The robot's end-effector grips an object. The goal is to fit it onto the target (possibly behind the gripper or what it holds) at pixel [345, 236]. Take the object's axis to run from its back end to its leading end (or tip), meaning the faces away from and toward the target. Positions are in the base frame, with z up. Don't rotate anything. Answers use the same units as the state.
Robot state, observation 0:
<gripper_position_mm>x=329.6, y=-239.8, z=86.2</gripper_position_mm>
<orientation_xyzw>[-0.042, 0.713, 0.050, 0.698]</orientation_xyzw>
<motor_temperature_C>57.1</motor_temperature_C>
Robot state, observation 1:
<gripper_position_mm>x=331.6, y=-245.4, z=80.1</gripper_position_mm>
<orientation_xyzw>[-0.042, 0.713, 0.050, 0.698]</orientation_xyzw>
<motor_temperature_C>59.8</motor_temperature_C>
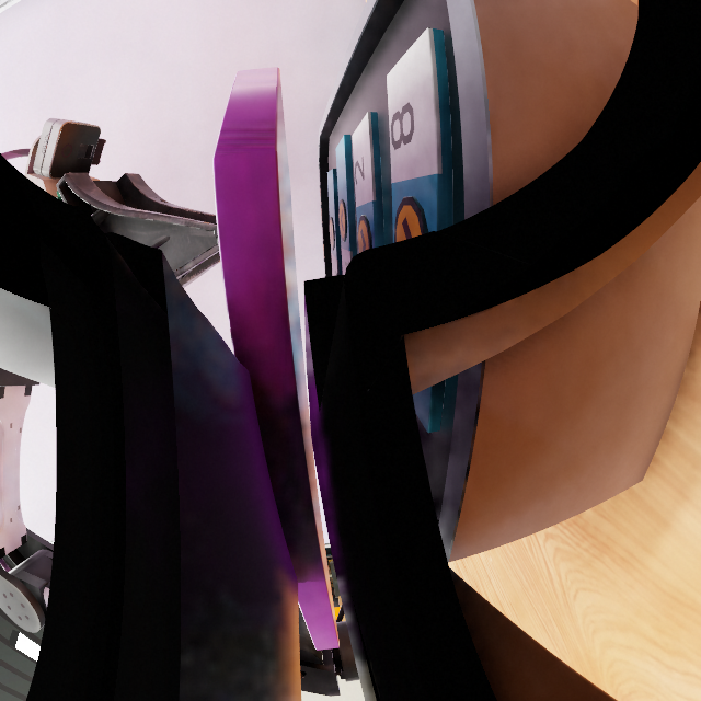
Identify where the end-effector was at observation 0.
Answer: x=329.6, y=-239.8, z=86.2
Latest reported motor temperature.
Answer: 59.8 C
